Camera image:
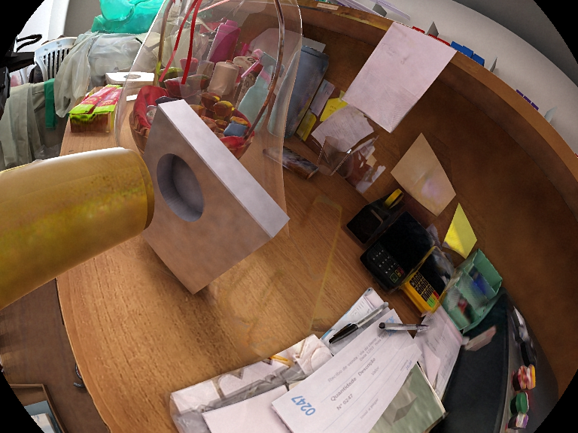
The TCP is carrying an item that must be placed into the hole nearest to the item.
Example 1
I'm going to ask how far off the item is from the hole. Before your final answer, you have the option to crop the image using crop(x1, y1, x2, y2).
crop(0, 30, 270, 300)
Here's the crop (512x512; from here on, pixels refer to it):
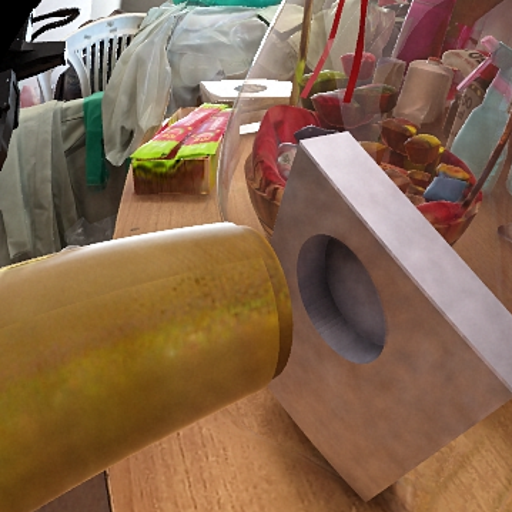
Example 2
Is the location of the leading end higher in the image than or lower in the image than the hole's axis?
Higher
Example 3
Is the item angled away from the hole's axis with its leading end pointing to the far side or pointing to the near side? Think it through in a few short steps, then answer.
If it were straight, the item would be seen about 70° from end-on
It's seen about 59° from end-on
Its tail end leans 70 - 59 = 11° to the near side, so its leading end points to the far side
=> Far side
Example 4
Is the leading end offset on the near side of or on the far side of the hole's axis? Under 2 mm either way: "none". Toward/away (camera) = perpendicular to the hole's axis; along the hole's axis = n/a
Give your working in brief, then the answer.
Leading end at [246, 305], hole at [336, 301]
Gap along the axis ≈ 35.1 mm
Pushed straight in, it lands at [344, 257]
Its miss has a component of 25.5 px to the near side
Scale that way ≈ 1.7 px/mm
Offset = 25.5 / 1.7 = 15.0 mm
=> Near side
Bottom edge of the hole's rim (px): [367, 363]
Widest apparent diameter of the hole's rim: 139 px
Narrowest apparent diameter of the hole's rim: 73 px
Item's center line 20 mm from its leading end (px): [181, 325]
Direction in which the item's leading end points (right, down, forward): [0.32, -0.29, 0.90]
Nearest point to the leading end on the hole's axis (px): [250, 352]
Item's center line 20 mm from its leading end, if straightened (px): [182, 341]
